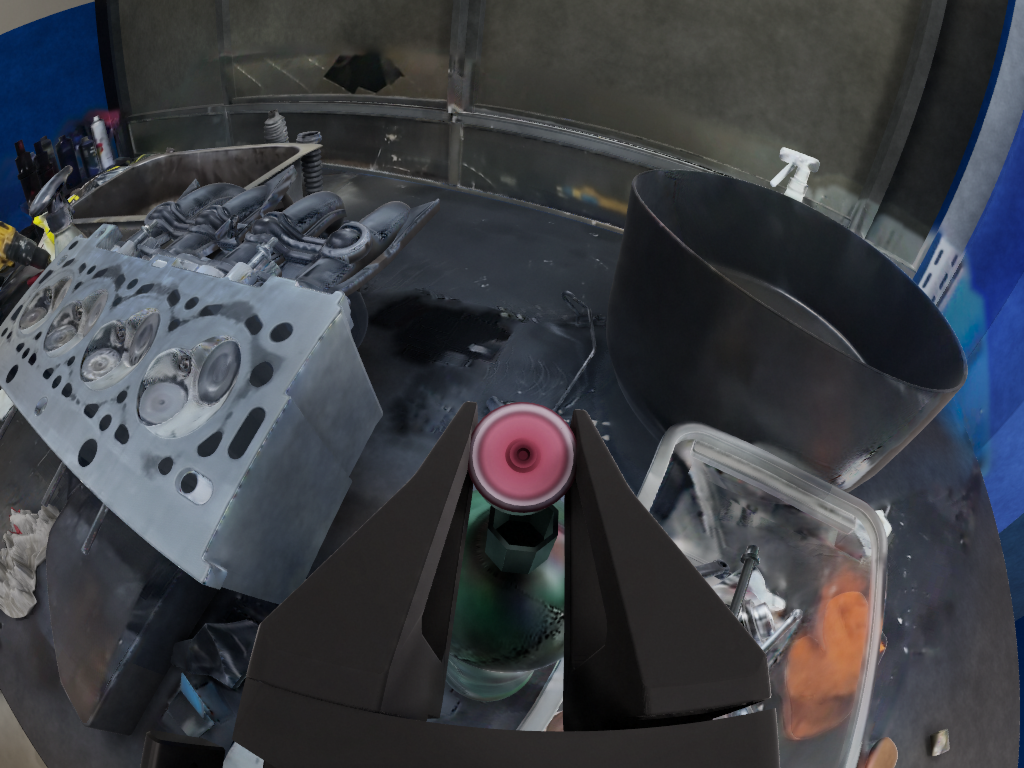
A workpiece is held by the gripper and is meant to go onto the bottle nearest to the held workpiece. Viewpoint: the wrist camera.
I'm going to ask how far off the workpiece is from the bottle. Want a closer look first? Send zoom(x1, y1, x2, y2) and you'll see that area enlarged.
zoom(410, 350, 640, 580)
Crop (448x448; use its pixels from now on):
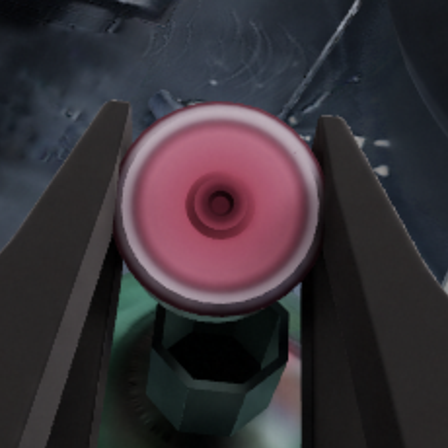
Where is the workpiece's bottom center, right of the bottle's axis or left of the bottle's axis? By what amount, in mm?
4.1 mm left
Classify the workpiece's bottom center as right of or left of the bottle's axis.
Left
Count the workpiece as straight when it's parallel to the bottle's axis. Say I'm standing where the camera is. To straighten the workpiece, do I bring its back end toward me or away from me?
Away
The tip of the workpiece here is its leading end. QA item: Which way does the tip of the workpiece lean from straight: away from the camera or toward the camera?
The tip leans 26° away from the camera.
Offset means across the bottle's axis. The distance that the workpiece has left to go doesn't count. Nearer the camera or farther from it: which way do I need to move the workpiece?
Nearer the camera.
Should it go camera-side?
Yes.
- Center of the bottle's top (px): (222, 330)
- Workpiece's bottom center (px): (215, 229)
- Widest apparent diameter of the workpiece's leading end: 187 px
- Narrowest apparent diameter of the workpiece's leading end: 182 px
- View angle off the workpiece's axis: 8°
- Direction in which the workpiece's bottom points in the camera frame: [-0.01, 0.32, 0.95]
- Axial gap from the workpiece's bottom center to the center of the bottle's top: 10.8 mm
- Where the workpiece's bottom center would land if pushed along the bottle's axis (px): (207, 269)
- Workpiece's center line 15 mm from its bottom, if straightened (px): (229, 161)
